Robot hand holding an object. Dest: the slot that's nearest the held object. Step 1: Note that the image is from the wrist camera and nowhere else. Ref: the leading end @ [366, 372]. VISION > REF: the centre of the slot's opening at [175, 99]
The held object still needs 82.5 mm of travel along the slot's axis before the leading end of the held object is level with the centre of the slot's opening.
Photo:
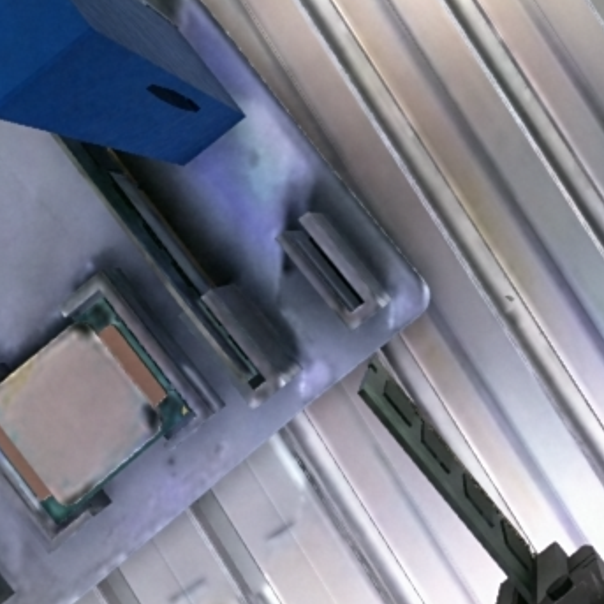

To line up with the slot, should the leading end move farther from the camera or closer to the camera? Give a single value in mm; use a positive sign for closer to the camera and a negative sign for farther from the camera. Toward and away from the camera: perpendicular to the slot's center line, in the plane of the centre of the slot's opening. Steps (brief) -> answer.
Leading end at [366, 372], slot at [175, 99]
Gap along the axis ≈ 82.5 mm
Pushed straight in, it lands at [139, 80]
Its miss has a component of 36.1 px closer to the camera
Scale that way ≈ 1.76 px/mm
Offset = 36.1 / 1.76 = 20.5 mm
Final answer: -20.5
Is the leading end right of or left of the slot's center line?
Left
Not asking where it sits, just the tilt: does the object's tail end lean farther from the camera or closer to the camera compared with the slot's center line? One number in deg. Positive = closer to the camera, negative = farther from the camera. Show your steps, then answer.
If it were straight, the object would be seen about 94° from end-on
It's seen about 98° from end-on
Its tail end leans 98 - 94 = 4° farther from the camera, so its leading end points closer to the camera
Final answer: -4
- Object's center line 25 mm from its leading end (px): [438, 459]
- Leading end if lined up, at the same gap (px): [376, 356]
